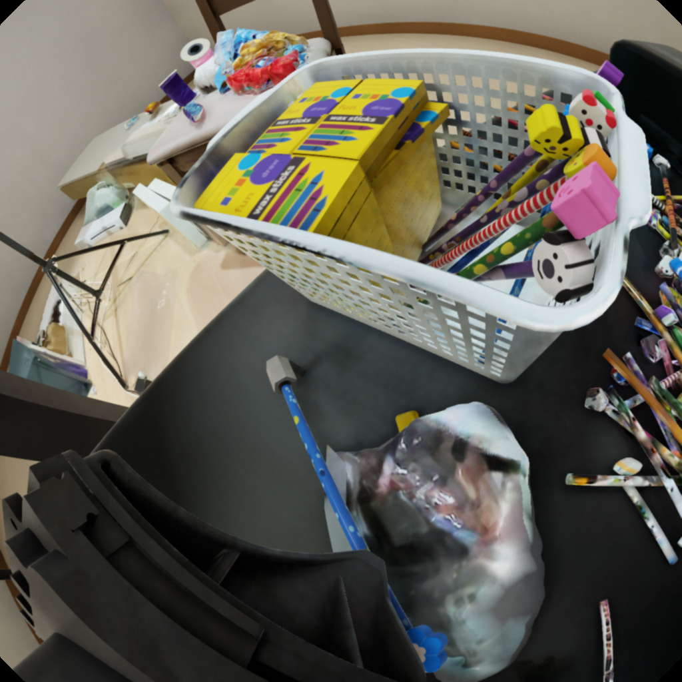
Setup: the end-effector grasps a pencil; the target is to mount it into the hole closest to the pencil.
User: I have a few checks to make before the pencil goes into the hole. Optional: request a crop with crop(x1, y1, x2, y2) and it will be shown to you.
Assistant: crop(280, 350, 380, 450)
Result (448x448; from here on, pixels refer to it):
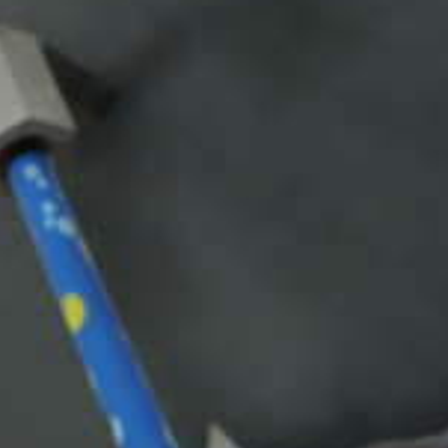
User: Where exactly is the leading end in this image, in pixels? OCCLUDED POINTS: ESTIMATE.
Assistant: x=28, y=169
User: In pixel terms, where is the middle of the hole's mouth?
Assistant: x=26, y=160
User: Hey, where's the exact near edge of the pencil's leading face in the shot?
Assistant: x=22, y=154
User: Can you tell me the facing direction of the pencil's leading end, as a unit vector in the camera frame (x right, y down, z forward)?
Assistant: [-0.38, -0.48, 0.79]
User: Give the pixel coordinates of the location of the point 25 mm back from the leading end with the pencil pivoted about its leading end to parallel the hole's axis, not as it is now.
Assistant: x=76, y=282
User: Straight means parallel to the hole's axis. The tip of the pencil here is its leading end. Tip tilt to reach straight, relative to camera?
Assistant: 6.9° toward the camera.
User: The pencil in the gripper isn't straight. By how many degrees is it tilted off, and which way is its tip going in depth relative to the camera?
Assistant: 6.9°, tip away from the camera
